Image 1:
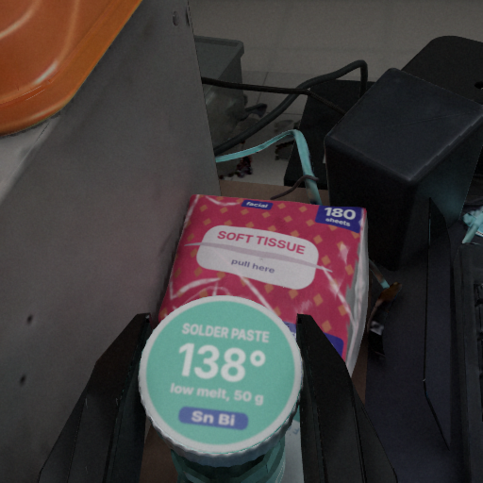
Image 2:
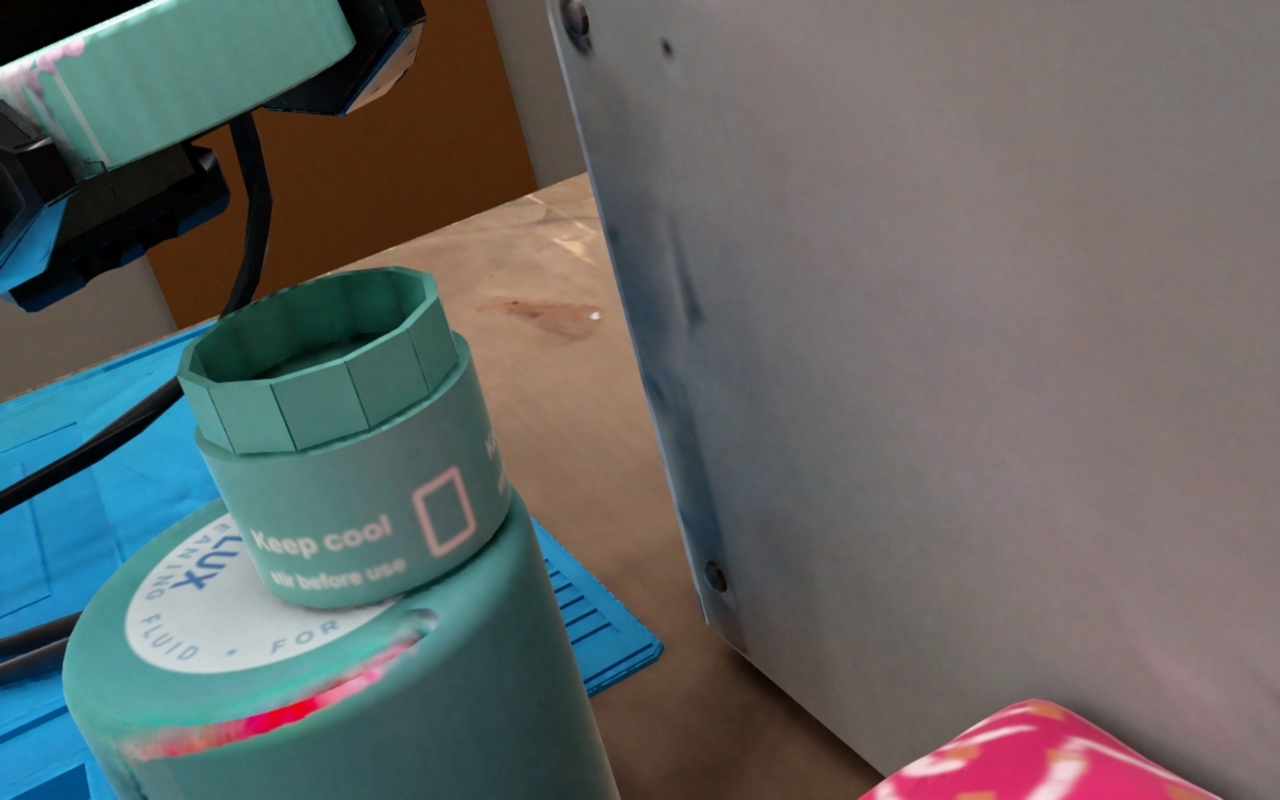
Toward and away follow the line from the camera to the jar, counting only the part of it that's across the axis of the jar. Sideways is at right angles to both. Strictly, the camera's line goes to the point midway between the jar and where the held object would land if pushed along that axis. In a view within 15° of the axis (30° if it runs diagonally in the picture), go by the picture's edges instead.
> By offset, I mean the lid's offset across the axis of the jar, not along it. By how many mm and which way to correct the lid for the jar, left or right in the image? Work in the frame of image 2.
3 mm right
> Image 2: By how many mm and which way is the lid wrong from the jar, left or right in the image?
3 mm left
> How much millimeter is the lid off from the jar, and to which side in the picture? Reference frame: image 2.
3 mm to the left
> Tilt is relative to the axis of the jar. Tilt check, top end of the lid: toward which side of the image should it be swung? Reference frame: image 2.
Right
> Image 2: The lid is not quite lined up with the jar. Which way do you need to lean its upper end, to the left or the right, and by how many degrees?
To the right, 7°
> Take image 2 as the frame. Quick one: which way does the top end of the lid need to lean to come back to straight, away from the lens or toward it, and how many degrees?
Toward the lens, 5°
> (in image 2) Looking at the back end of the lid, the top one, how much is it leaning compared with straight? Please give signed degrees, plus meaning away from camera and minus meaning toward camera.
+5°
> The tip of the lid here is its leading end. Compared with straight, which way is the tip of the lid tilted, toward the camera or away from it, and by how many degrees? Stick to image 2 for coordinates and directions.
Toward the camera, 5°
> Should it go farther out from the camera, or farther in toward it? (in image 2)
Farther out from the camera, 1 mm.
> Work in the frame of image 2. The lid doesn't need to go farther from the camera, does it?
Yes, it does.
